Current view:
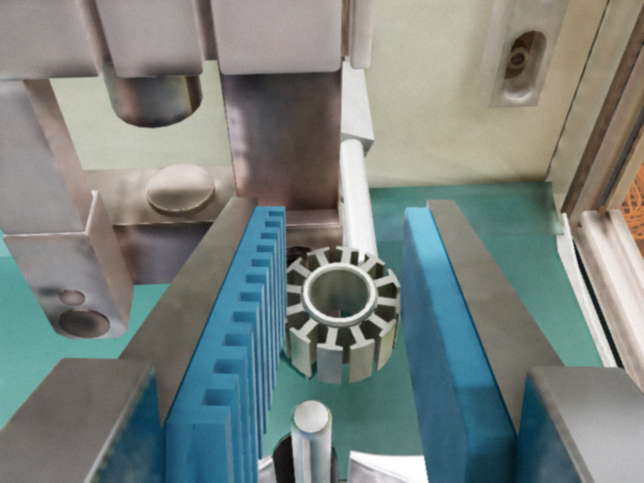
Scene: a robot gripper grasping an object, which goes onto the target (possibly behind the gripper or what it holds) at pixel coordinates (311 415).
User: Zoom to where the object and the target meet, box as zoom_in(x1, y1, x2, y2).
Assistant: zoom_in(270, 210, 520, 460)
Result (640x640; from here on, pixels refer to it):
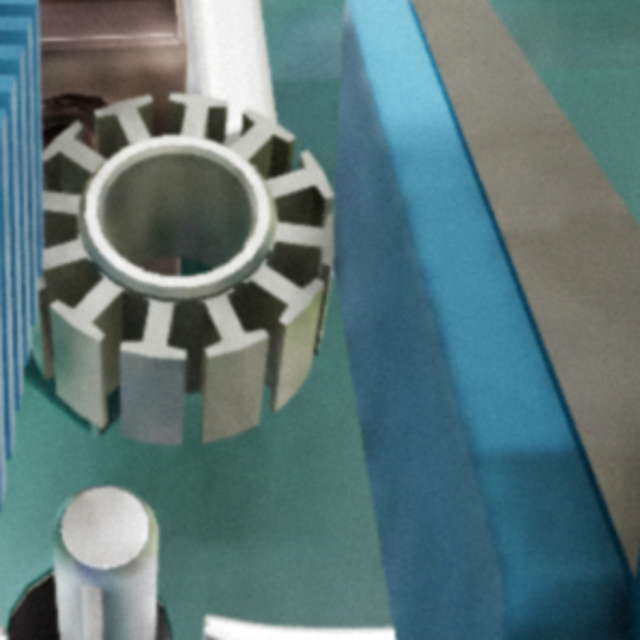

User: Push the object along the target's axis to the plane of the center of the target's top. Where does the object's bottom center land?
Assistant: [167, 498]

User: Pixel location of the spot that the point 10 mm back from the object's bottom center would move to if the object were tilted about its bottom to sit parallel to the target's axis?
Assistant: [177, 219]

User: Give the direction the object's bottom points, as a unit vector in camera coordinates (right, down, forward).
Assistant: [0.00, 0.63, 0.78]

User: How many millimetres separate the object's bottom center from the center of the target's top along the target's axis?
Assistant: 23.2 mm

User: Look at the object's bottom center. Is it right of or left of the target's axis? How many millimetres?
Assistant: 4.4 mm right

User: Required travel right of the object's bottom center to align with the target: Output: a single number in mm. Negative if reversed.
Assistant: -4.4

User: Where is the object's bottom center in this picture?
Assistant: [174, 318]

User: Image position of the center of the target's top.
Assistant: [105, 525]

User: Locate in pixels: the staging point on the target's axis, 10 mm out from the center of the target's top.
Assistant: [103, 456]

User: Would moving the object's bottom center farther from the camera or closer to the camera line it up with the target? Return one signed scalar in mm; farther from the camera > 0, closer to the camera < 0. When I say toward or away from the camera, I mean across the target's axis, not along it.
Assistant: -2.1

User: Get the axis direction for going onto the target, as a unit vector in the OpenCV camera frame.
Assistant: [0.00, 0.65, 0.76]

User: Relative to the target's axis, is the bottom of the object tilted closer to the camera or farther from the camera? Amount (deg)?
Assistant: 1° farther
